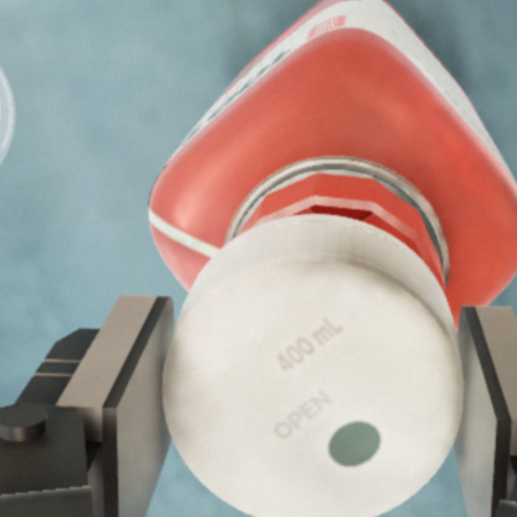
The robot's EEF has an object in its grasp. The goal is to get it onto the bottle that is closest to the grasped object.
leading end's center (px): (316, 342)
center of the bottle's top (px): (331, 304)
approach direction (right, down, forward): [0.02, -0.21, 0.98]
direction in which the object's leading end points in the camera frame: [0.02, -0.27, 0.96]
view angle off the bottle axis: 20.5 degrees
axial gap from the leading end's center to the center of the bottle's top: 7.5 mm
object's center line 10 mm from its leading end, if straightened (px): (314, 370)
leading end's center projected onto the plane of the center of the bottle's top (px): (318, 323)
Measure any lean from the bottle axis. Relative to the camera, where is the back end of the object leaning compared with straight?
Away from the camera
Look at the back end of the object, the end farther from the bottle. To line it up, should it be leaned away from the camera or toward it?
Toward it
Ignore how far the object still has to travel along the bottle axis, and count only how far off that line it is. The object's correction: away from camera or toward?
Toward the camera.
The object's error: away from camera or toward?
Away from the camera.
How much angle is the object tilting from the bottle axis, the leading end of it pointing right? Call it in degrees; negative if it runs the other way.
-0.8
